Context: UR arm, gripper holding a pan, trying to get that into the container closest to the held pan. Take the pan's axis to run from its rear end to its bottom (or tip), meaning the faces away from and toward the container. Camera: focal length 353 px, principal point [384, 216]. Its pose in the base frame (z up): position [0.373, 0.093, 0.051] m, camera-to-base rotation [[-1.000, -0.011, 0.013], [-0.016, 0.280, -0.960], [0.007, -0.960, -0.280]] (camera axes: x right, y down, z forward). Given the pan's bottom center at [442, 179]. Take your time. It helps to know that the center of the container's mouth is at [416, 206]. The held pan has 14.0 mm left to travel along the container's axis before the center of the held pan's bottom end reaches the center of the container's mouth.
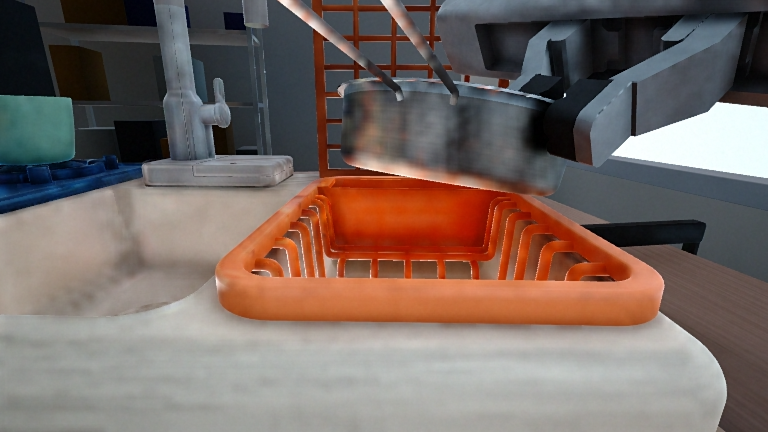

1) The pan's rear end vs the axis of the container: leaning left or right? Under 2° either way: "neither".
Right

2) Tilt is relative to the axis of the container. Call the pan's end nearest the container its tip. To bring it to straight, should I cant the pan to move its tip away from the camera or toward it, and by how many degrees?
Tip away from the camera, 8°

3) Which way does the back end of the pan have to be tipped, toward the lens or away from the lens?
Toward the lens

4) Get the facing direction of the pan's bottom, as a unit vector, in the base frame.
[0.15, 0.13, -0.98]

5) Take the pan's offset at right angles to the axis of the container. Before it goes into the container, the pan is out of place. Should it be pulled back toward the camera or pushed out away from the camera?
Pushed out

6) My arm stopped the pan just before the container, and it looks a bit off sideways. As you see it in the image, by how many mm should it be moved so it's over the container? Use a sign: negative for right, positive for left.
+11 mm

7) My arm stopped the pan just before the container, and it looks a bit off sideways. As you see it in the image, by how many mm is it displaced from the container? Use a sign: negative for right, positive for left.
-11 mm

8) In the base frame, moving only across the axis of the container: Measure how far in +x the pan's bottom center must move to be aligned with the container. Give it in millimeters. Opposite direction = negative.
+10

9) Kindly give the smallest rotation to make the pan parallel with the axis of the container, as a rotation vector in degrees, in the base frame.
[-7, 8, 0]

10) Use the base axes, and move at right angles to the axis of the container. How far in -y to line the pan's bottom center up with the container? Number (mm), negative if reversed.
+7
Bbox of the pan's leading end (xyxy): [342, 163, 551, 197]
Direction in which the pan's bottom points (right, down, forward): [-0.15, 0.98, 0.16]
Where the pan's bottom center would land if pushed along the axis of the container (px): [441, 210]
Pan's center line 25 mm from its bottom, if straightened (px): [446, 118]
